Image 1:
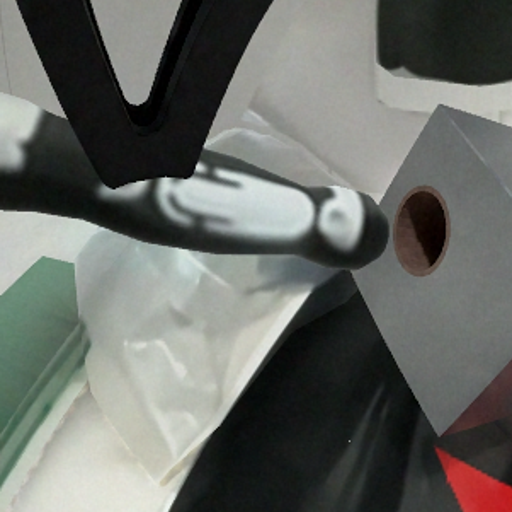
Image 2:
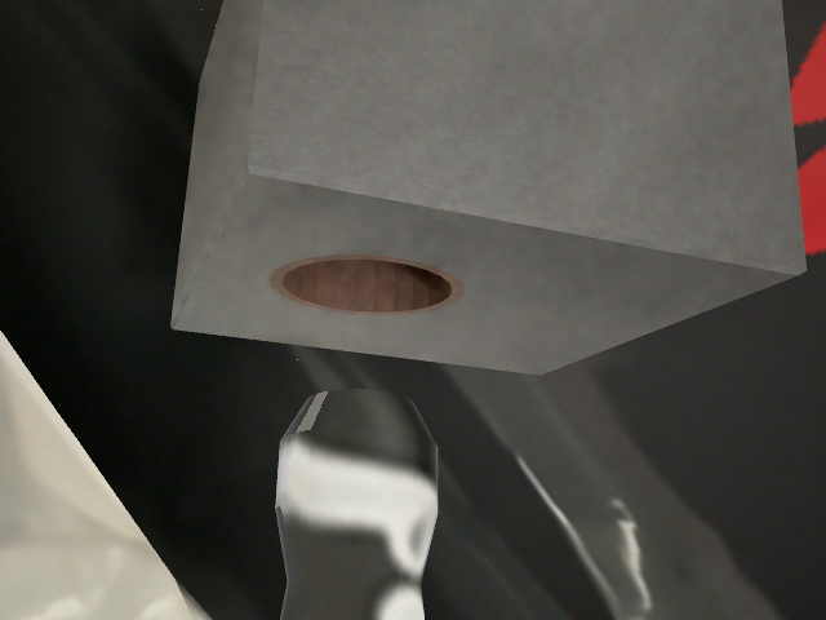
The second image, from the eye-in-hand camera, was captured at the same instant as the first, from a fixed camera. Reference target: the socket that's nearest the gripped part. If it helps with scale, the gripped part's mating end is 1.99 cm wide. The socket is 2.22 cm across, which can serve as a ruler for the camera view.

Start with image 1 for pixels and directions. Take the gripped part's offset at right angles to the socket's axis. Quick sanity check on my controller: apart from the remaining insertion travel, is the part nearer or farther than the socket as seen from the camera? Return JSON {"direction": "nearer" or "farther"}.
{"direction": "farther"}

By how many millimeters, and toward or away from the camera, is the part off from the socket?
1 mm away from the camera.

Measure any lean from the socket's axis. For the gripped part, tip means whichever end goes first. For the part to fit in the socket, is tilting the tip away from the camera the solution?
No

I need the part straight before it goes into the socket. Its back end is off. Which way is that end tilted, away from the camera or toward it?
Toward the camera.

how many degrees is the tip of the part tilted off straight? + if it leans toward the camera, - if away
-3°

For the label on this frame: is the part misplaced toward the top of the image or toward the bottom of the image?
Bottom

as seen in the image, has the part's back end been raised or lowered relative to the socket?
it's been raised.

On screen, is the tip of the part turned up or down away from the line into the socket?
down

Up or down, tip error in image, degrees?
Down 5°
